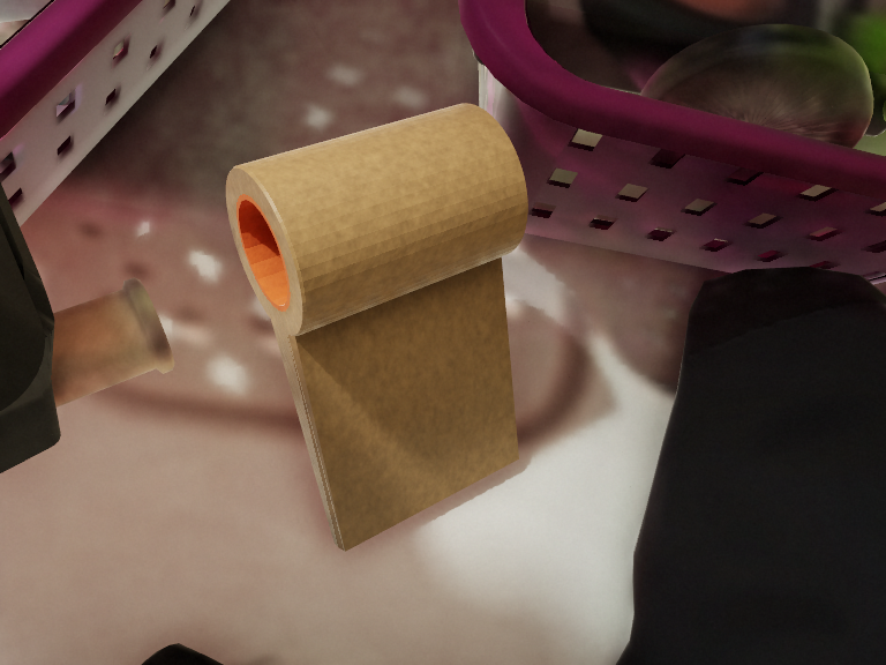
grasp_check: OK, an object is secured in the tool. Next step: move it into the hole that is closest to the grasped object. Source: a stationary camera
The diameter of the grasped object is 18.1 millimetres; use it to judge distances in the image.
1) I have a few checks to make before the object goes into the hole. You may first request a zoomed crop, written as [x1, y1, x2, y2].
[0, 60, 410, 470]
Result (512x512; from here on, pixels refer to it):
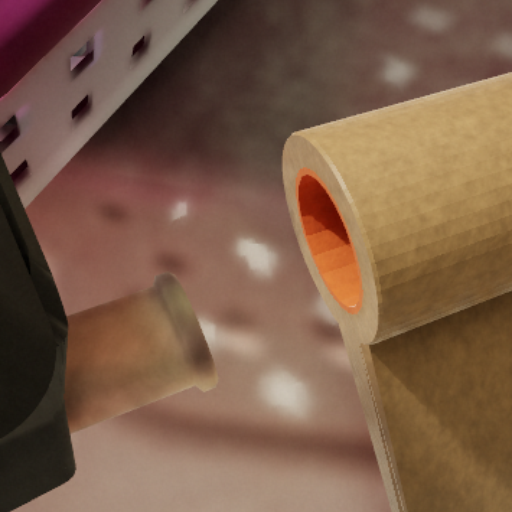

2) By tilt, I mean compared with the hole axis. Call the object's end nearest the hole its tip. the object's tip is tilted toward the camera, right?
yes

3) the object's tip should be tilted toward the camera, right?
no
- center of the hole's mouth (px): [328, 242]
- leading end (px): [195, 328]
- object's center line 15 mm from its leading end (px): [91, 366]
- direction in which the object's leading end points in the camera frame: [0.85, -0.37, 0.38]

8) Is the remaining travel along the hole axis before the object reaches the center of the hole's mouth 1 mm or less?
no
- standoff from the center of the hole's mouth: 23.4 mm
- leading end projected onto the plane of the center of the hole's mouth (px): [341, 277]
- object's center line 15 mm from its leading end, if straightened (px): [90, 364]
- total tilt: 4°
